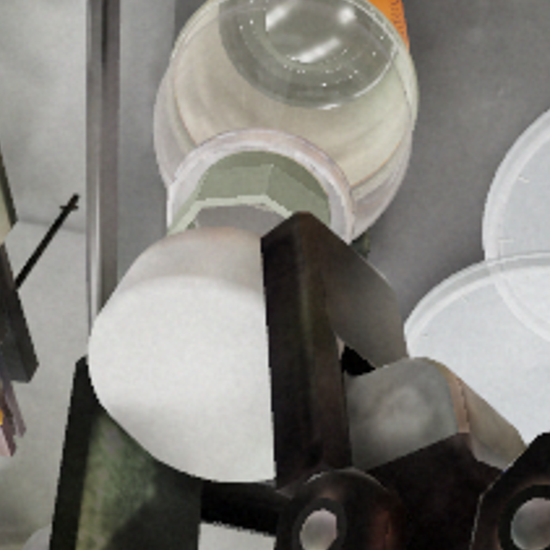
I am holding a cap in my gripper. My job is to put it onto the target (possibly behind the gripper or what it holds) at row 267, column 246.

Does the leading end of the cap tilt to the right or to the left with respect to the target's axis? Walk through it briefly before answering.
Leading end at [232, 332]
10 mm back along its center line: [212, 374]
If it were straight, that would be at [219, 381]
The difference has a component of 8.3 px to the left
At about 7.51 px/mm, that's 8.3 / 7.51 = 1.1 mm
Its back end leans asin(1.1 / 10) = 6° that way, so its leading end points to the right
=> Right

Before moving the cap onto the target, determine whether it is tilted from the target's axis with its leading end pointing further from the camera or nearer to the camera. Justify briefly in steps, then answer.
Leading end at [232, 332]
10 mm back along its center line: [212, 374]
If it were straight, that would be at [219, 381]
The difference has a component of 3.6 px nearer to the camera
At about 5.27 px/mm, that's 3.6 / 5.27 = 0.7 mm
Its back end leans asin(0.7 / 10) = 4° that way, so its leading end points further from the camera
=> Further

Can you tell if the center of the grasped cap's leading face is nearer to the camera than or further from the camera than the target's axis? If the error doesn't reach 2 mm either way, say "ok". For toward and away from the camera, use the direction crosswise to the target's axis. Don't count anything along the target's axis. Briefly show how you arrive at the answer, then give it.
Leading end at [232, 332], target at [246, 267]
Gap along the axis ≈ 20.3 mm
Pushed straight on, it lands at [253, 253]
Its miss has a component of 15.8 px nearer to the camera
Scale that way ≈ 4.88 px/mm
Offset = 15.8 / 4.88 = 3.2 mm
=> Nearer
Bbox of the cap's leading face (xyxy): [121, 225, 352, 424]
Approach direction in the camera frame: [0.24, -0.59, 0.77]
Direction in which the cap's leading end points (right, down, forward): [0.34, -0.50, 0.80]
